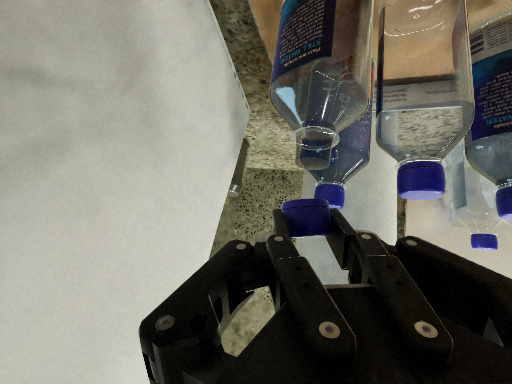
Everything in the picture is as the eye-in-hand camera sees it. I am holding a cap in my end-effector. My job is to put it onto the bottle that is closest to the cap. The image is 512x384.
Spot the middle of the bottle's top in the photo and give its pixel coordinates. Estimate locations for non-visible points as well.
(312, 164)

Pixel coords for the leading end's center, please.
(304, 202)

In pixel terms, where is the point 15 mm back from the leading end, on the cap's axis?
(306, 225)

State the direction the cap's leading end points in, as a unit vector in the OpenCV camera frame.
[-0.04, -0.98, 0.19]

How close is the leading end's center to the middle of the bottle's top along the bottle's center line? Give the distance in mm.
28 mm

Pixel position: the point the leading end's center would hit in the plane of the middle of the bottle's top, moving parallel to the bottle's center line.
(308, 161)

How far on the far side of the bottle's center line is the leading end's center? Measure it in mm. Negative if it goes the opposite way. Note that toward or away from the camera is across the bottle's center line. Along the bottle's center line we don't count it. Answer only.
-4

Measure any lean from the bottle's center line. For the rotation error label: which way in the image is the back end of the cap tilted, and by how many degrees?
Right, 10°

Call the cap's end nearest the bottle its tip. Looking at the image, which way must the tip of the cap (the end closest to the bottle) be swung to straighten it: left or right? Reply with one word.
right

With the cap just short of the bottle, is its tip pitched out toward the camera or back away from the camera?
Out toward the camera

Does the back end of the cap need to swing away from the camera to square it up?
No
